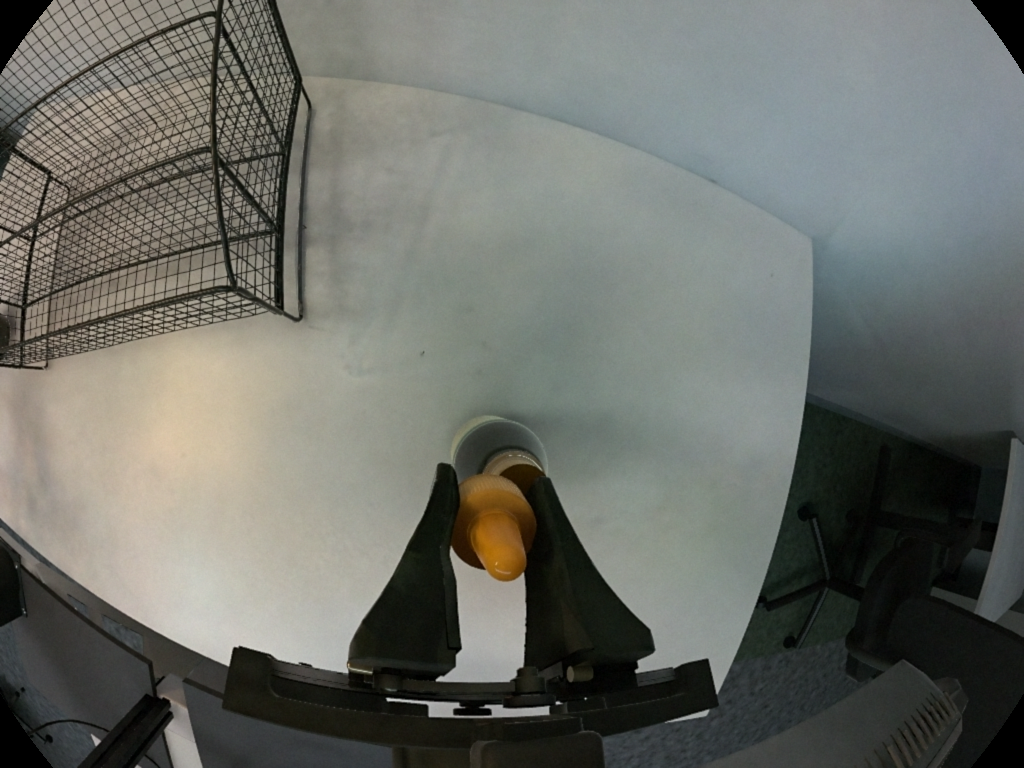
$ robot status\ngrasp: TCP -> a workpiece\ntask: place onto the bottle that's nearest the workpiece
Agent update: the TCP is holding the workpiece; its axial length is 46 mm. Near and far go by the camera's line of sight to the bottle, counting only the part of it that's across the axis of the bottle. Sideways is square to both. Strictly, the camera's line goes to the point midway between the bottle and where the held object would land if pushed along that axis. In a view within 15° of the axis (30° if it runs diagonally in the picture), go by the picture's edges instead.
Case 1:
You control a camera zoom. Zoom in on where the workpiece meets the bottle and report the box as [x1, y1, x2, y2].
[360, 420, 600, 660]
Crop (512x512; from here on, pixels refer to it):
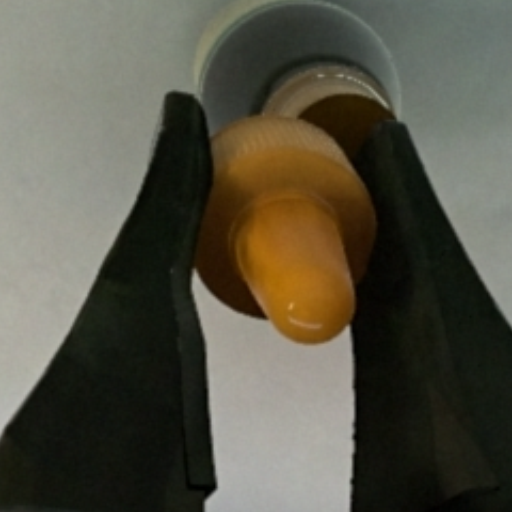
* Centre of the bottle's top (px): [345, 155]
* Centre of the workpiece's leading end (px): [267, 198]
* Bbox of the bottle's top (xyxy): [282, 93, 407, 215]
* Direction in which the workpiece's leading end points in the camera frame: [-0.20, -0.04, 0.98]
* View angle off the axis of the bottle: 16.4 degrees
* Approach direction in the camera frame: [-0.16, 0.04, 0.99]
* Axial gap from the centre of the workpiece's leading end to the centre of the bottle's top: 19 mm
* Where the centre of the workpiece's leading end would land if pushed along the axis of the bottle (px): [258, 172]
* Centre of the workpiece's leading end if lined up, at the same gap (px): [365, 178]
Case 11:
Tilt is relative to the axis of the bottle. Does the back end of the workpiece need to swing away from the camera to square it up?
No
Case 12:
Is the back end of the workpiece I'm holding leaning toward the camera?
No.
